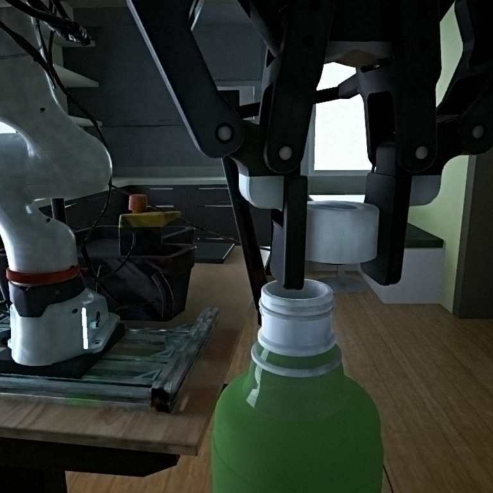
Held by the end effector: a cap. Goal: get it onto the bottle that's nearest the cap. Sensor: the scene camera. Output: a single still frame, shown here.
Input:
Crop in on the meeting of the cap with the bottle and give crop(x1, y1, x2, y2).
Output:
crop(230, 140, 470, 380)
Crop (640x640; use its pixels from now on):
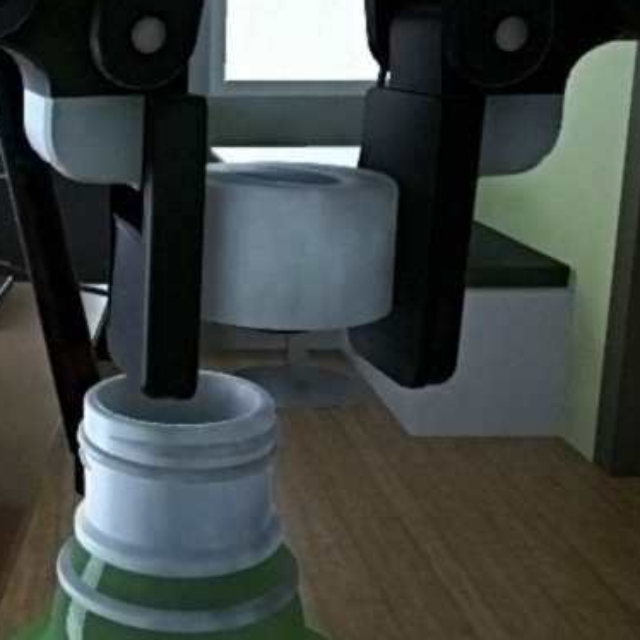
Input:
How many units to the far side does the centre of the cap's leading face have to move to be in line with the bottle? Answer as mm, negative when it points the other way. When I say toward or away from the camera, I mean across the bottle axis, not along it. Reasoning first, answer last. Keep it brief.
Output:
Leading end at (274, 300), bottle at (178, 395)
Gap along the axis ≈ 13.2 mm
Pushed straight on, it lands at (271, 393)
Its miss has a component of 5.9 px to the far side
Scale that way ≈ 2.31 px/mm
Offset = 5.9 / 2.31 = 2.6 mm
Final answer: -2.6
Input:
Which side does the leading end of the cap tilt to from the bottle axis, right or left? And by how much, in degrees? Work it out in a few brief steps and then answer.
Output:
Leading end at (274, 300)
10 mm back along its center line: (278, 226)
If it were straight, that would be at (277, 226)
The difference has a component of 0.9 px right
At about 7.71 px/mm, that's 0.9 / 7.71 = 0.1 mm
Its back end leans asin(0.1 / 10) = 1° that way, so its leading end points left
Final answer: left, 1°
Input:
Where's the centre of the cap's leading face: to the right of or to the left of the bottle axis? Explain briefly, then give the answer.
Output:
Leading end at (274, 300), bottle at (178, 395)
Gap along the axis ≈ 13.2 mm
Pushed straight on, it lands at (271, 393)
Its miss has a component of 93.1 px right
Scale that way ≈ 7.41 px/mm
Offset = 93.1 / 7.41 = 12.6 mm
Final answer: right
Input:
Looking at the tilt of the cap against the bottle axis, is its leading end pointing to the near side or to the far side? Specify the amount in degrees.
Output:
far side, 1°
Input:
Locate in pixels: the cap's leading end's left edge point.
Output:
(162, 295)
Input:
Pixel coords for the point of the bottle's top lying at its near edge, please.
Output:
(173, 428)
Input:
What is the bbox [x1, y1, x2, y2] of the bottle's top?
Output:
[85, 367, 274, 428]
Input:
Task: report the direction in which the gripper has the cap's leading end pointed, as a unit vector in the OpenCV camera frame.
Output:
[0.00, 0.97, 0.23]
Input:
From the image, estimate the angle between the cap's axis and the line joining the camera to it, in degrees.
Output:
76°
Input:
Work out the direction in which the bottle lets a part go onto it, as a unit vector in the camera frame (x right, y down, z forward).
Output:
[0.01, 0.97, 0.22]
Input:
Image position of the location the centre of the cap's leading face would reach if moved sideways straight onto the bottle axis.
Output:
(179, 301)
